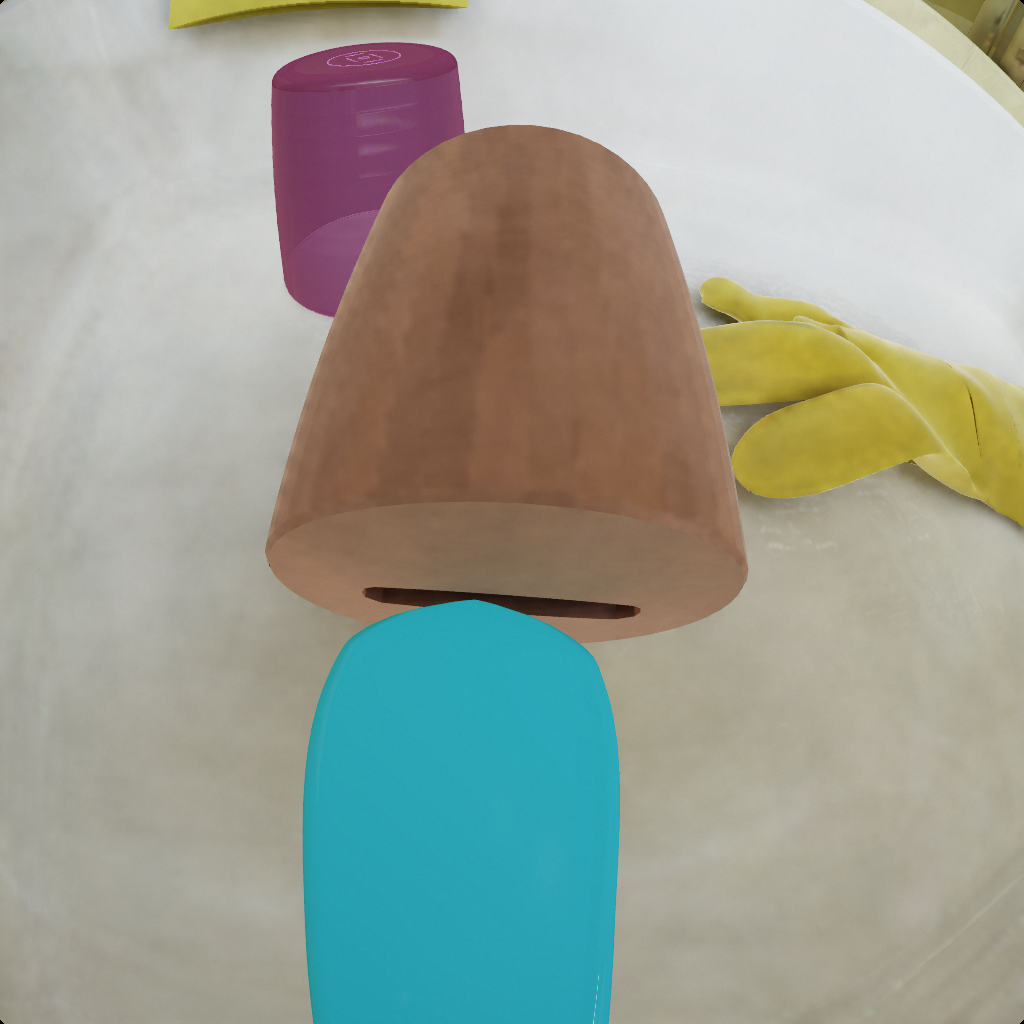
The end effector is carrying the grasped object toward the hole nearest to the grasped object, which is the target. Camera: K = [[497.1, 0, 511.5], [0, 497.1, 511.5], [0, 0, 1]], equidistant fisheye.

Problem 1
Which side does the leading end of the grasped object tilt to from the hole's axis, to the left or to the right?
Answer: left

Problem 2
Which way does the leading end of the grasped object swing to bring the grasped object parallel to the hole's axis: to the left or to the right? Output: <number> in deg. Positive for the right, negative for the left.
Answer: +2

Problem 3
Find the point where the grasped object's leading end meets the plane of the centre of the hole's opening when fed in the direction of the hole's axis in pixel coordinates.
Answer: (472, 602)

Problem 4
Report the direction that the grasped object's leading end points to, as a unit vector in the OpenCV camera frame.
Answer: [-0.01, -0.76, 0.65]

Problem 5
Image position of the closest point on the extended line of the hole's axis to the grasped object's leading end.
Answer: (504, 613)

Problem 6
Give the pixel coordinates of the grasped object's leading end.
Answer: (471, 610)

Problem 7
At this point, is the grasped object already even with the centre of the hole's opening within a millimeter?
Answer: yes

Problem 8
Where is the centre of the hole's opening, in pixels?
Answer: (504, 604)

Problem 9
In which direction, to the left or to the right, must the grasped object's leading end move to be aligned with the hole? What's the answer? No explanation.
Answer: right

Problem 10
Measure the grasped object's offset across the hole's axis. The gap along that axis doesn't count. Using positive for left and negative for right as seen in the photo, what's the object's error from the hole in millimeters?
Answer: +3.1 mm

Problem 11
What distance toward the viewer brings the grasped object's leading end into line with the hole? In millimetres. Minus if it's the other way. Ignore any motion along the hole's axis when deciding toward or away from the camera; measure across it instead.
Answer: -0.3

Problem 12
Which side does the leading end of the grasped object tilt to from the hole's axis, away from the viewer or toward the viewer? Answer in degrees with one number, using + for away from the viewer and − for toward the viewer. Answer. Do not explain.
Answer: +16

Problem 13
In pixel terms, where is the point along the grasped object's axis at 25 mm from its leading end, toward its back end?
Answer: (465, 887)
